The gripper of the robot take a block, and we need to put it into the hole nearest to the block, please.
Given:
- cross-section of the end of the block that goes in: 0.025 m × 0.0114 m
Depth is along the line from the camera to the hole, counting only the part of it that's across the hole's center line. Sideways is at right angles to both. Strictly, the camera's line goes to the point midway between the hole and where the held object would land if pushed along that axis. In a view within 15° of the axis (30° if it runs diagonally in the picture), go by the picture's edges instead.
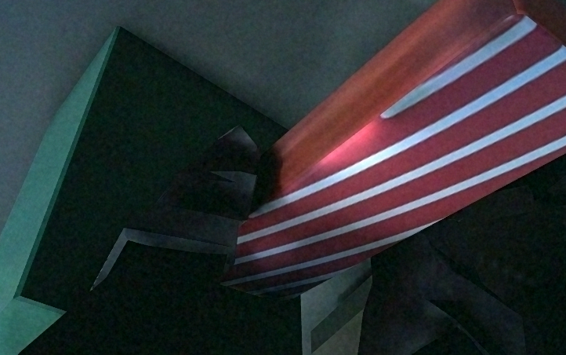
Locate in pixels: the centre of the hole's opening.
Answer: [220, 259]
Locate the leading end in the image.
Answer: [235, 263]
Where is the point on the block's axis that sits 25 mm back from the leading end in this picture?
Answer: [308, 213]
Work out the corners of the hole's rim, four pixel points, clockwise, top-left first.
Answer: [164, 200], [276, 254], [276, 317], [151, 266]
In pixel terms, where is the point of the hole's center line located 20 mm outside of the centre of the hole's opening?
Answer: [281, 212]
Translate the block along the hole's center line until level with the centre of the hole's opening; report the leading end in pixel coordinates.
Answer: [227, 269]
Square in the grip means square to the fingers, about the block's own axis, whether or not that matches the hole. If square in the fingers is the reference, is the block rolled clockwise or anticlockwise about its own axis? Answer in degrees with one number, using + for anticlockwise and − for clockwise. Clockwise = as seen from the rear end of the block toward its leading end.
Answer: 8
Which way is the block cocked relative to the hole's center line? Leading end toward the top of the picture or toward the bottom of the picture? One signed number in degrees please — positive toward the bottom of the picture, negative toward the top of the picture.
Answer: -2
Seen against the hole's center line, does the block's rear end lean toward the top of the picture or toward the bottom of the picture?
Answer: down
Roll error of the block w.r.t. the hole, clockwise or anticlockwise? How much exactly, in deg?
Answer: 3 degrees anticlockwise
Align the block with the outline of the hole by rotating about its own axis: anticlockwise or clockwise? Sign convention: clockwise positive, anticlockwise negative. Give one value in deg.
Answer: 3
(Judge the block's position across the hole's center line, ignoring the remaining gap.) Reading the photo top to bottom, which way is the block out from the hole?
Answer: Toward the bottom
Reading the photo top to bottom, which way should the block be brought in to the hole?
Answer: Toward the top
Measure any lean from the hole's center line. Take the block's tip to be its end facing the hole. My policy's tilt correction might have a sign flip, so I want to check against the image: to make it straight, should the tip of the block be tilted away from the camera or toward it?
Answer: The tip should be tilted toward the camera.
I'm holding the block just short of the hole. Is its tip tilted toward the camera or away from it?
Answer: Away from the camera.
